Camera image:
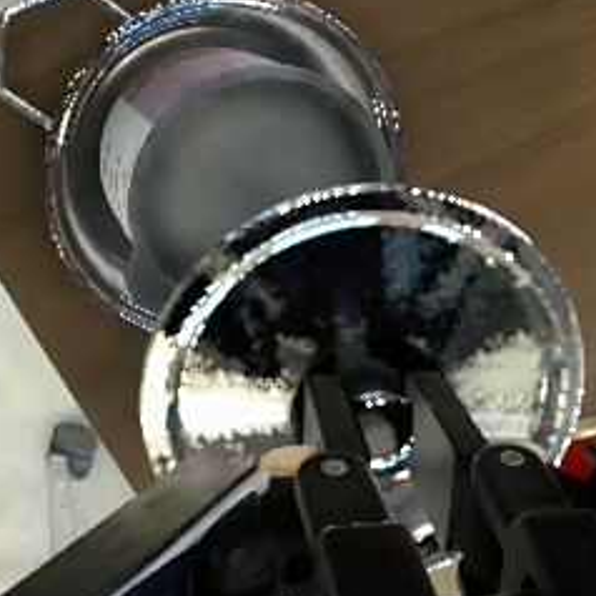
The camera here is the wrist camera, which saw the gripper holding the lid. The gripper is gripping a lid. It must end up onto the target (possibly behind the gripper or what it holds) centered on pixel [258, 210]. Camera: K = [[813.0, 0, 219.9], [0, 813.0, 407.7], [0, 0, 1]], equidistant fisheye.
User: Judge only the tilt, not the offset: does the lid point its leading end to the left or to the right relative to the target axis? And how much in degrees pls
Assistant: Right, 14 degrees

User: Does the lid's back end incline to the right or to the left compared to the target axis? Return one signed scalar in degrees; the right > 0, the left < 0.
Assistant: -14

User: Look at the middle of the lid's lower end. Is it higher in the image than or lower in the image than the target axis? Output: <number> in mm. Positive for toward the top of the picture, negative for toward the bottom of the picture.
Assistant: -33.9

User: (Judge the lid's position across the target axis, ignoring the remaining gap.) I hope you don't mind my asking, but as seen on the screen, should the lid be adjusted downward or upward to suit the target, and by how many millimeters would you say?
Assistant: Upward, 33.9 mm

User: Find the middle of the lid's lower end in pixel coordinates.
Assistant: [368, 404]

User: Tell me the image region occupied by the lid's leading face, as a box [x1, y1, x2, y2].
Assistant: [171, 213, 551, 556]

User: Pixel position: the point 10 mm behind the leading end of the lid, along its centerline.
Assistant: [376, 427]

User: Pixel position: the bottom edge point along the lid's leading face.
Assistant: [351, 556]

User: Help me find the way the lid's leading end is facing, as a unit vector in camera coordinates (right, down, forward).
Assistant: [-0.01, -0.48, 0.88]

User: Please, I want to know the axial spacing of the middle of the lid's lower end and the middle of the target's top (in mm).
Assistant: 36.4 mm

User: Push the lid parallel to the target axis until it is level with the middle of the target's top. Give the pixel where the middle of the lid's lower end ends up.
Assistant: [310, 336]

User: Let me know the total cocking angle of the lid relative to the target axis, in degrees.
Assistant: 14 degrees
